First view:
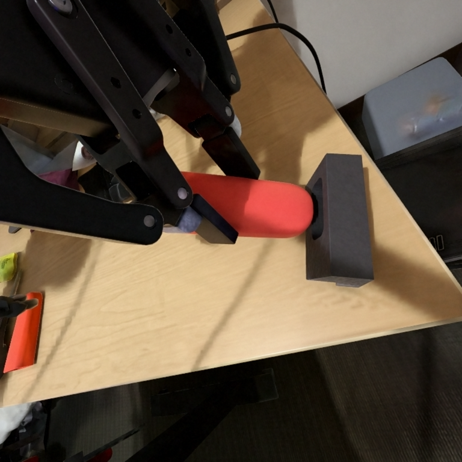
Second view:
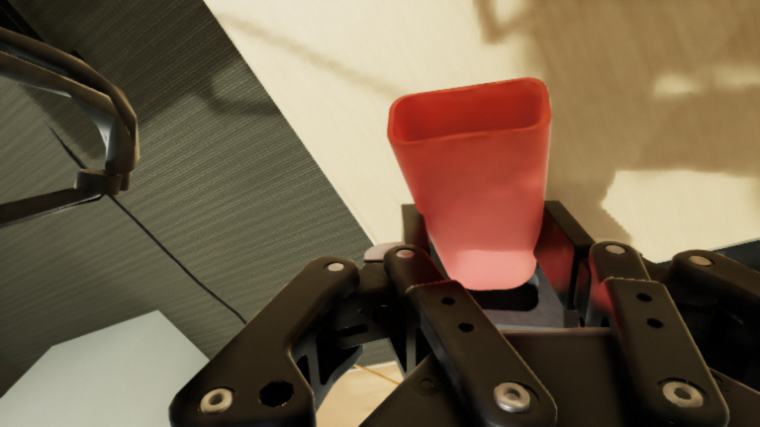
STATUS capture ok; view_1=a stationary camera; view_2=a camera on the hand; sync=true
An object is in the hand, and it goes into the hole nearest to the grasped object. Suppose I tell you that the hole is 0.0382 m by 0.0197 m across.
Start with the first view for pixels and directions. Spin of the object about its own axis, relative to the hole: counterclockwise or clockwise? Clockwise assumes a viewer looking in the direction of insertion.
Counterclockwise

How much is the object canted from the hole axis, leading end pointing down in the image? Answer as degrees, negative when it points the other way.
1

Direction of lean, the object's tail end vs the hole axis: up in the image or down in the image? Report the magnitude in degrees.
1° up

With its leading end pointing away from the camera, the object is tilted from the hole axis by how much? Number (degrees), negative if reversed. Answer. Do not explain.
0

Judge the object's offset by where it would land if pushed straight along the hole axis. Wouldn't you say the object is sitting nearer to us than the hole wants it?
No

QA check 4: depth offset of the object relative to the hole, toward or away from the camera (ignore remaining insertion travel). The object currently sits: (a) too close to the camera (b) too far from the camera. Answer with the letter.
b
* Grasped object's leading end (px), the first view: [310, 212]
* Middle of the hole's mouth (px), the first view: [316, 209]
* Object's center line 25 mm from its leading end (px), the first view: [271, 209]
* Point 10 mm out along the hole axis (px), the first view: [300, 208]
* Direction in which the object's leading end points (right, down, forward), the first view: [0.99, 0.09, -0.06]
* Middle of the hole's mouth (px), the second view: [493, 288]
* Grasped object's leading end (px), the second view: [492, 275]
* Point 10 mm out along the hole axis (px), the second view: [491, 279]
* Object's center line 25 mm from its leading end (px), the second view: [487, 249]
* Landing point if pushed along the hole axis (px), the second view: [492, 277]
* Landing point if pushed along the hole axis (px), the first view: [313, 212]
